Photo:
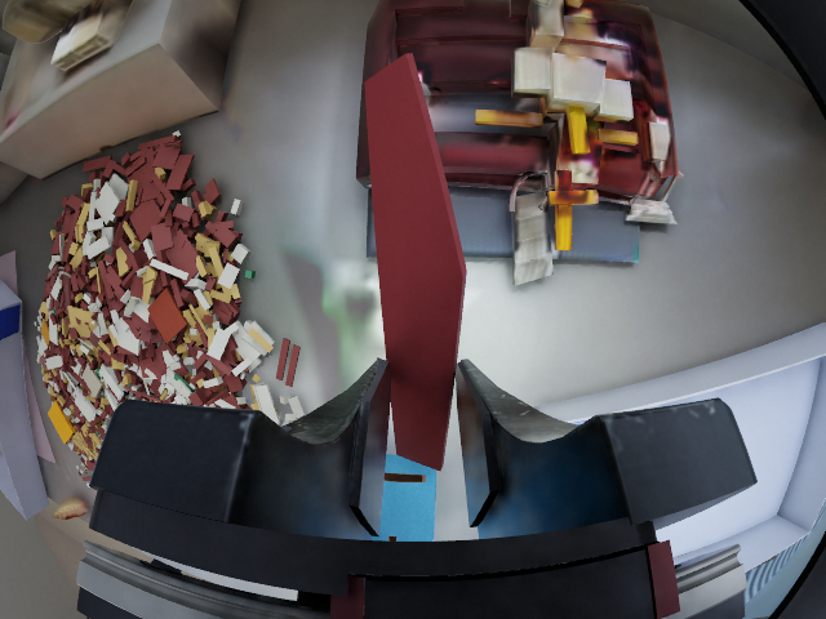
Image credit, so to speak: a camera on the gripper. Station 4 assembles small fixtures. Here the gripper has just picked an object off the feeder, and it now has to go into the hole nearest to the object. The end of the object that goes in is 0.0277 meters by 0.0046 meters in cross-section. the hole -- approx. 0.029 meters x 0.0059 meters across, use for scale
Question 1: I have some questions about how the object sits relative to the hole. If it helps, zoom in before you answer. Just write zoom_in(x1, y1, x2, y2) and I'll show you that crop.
zoom_in(280, 270, 550, 540)
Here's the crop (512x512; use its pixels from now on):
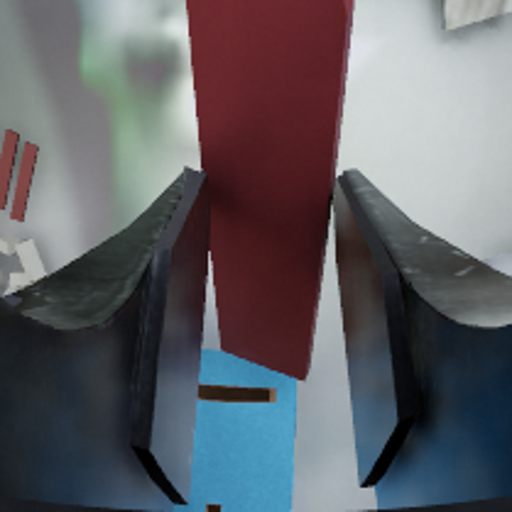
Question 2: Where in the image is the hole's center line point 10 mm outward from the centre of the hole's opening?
[225, 378]
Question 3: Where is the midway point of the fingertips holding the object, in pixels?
[268, 165]
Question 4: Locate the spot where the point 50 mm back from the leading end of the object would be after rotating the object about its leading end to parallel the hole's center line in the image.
[265, 253]
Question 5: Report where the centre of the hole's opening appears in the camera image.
[226, 393]
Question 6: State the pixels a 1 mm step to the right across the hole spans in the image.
3.0
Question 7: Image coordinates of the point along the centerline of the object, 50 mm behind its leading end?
[263, 273]
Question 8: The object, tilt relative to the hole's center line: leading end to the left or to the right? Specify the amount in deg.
Right, 1 degree
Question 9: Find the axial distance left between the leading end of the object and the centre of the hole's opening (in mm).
27.7 mm
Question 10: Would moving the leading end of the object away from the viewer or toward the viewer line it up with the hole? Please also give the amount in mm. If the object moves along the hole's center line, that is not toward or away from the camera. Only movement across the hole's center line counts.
Away, 4.9 mm
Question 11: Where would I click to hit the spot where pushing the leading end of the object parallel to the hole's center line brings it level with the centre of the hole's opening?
[264, 405]
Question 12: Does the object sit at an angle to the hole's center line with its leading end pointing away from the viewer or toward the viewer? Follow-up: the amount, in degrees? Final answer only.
Away, 7 degrees
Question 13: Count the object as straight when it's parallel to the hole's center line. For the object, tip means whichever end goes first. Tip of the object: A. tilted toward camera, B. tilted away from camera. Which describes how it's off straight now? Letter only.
B
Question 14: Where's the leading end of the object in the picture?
[264, 361]
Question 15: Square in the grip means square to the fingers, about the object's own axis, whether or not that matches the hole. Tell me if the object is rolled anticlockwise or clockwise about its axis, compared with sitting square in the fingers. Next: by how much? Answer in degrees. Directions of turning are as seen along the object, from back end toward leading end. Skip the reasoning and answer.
Clockwise, 24 degrees
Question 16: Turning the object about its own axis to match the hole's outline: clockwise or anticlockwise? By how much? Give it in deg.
Anticlockwise, 20 degrees
